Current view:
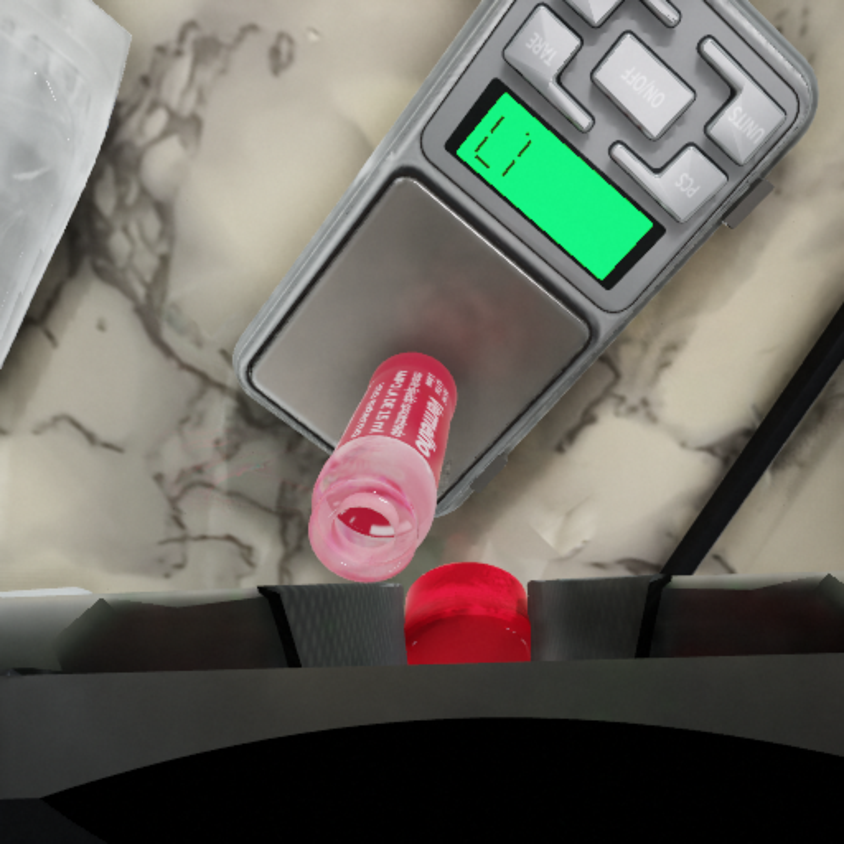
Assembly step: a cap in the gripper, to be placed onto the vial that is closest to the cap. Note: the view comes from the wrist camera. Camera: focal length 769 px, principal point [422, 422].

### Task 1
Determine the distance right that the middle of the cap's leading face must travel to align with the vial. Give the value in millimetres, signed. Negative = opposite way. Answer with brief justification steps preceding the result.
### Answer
Leading end at [466, 601], vial at [361, 538]
Gap along the axis ≈ 7.2 mm
Pushed straight on, it lands at [469, 571]
Its miss has a component of 112.5 px right
Scale that way ≈ 7.09 px/mm
Offset = 112.5 / 7.09 = 15.9 mm
So: -15.9

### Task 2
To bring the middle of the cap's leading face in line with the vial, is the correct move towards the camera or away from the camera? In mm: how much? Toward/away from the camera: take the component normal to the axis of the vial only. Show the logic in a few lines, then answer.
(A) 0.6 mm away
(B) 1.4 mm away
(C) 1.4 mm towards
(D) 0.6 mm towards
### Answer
Leading end at [466, 601], vial at [361, 538]
Gap along the axis ≈ 7.2 mm
Pushed straight on, it lands at [469, 571]
Its miss has a component of 8.5 px away from the camera
Scale that way ≈ 6.07 px/mm
Offset = 8.5 / 6.07 = 1.4 mm
So: C

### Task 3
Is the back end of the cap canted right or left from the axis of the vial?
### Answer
right

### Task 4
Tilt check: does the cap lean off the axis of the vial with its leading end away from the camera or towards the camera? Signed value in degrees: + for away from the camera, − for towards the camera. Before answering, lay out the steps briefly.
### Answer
Leading end at [466, 601]
10 mm back along its center line: [469, 666]
If it were straight, that would be at [461, 650]
The difference has a component of 16.2 px away from the camera
At about 6.69 px/mm, that's 16.2 / 6.69 = 2.4 mm
Its back end leans asin(2.4 / 10) = 14° that way, so its leading end points towards the camera
So: -14
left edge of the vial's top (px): [306, 525]
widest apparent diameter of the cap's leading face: 121 px
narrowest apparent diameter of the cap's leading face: 79 px
